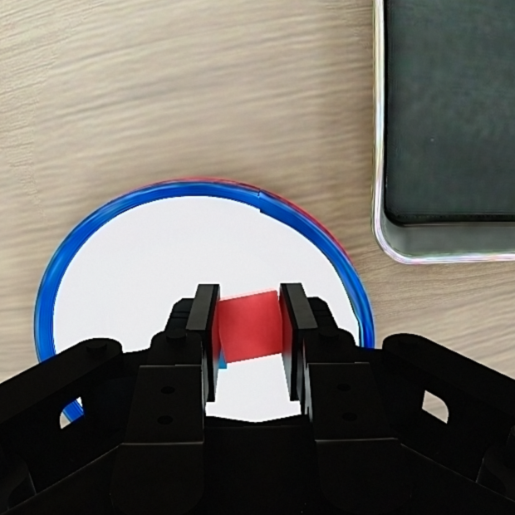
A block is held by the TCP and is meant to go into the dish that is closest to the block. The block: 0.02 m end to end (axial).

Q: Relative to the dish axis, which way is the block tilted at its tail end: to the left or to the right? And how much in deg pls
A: 2° left

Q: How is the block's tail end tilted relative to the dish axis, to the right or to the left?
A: Left

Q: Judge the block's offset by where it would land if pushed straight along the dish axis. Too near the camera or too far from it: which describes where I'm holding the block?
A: Too near the camera.

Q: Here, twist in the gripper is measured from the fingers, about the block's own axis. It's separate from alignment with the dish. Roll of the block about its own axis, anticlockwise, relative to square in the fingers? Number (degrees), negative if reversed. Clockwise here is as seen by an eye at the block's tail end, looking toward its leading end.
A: 10

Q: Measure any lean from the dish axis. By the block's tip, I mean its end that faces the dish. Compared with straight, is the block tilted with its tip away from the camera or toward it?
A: It's tilted with its tip away from the camera.

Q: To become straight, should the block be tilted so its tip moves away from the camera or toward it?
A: It should be tilted so its tip moves toward the camera.

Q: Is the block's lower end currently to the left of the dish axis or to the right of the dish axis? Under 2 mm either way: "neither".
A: Right

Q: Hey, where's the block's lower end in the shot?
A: (250, 320)

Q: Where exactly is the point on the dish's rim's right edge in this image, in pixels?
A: (367, 374)

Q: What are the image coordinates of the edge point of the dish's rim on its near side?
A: (217, 188)

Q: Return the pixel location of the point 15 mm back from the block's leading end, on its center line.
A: (250, 325)

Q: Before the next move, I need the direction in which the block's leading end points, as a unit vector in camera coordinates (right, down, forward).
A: [-0.01, 0.12, 0.99]

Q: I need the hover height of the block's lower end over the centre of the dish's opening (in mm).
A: 18

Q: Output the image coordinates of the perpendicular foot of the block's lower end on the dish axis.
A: (195, 381)
